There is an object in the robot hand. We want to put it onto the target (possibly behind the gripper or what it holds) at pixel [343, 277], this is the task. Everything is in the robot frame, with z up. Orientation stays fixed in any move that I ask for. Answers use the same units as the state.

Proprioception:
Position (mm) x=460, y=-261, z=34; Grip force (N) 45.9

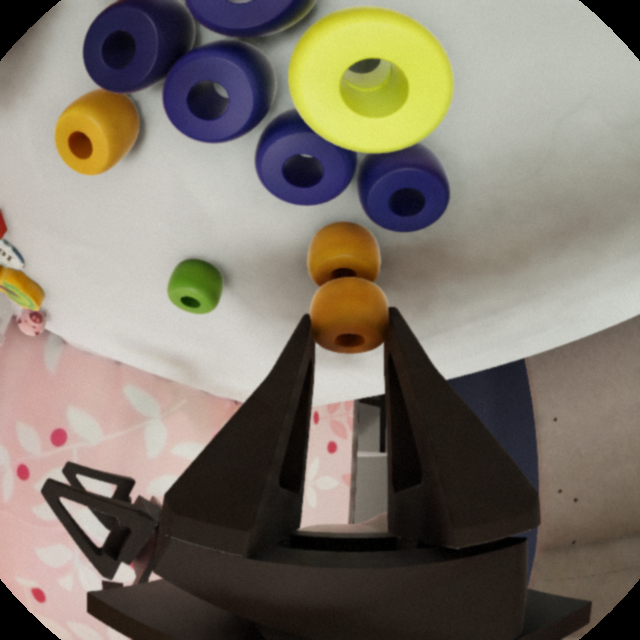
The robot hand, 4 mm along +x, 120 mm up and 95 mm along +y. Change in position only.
x=4, y=95, z=120
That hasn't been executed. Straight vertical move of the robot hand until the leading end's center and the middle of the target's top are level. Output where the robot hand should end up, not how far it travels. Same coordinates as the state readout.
x=460, y=-261, z=28
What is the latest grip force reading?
45.9 N
